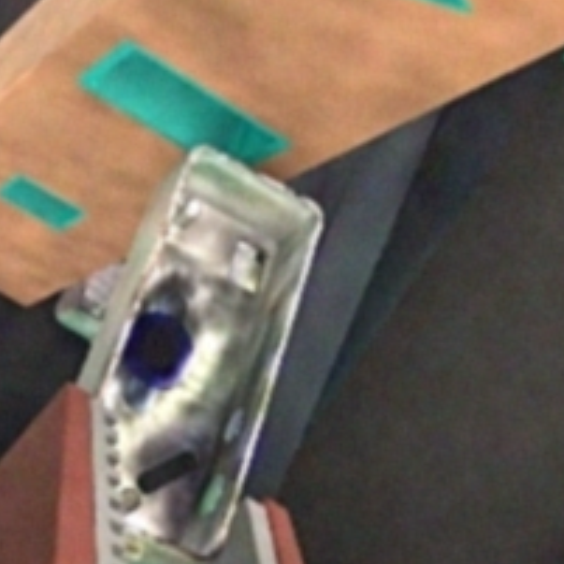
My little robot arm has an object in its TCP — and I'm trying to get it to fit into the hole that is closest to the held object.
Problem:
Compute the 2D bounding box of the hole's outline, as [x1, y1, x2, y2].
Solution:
[88, 49, 278, 169]

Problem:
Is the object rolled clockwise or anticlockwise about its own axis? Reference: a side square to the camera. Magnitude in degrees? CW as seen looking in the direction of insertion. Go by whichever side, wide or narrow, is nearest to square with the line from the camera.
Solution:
Clockwise, 16°

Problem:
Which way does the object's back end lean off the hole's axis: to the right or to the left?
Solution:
Right

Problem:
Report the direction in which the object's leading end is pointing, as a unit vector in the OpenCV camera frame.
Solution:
[0.26, -0.76, 0.60]

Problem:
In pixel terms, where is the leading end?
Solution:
[244, 186]

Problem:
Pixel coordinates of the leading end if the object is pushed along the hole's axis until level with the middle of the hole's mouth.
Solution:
[262, 145]

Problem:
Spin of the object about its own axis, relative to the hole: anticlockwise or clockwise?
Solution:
Anticlockwise

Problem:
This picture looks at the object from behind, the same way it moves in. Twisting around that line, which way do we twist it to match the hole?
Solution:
Clockwise.

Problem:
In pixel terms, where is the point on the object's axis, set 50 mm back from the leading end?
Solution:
[135, 493]

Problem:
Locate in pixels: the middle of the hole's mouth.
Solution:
[182, 112]

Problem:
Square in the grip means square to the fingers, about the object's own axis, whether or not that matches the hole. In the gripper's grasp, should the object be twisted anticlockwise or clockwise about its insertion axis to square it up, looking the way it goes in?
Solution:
Clockwise

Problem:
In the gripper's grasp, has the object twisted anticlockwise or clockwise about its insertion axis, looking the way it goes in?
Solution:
Anticlockwise

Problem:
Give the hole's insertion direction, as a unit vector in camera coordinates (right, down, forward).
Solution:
[0.34, -0.80, 0.49]

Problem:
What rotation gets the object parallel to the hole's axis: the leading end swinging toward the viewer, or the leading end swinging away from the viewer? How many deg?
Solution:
Toward, 7°
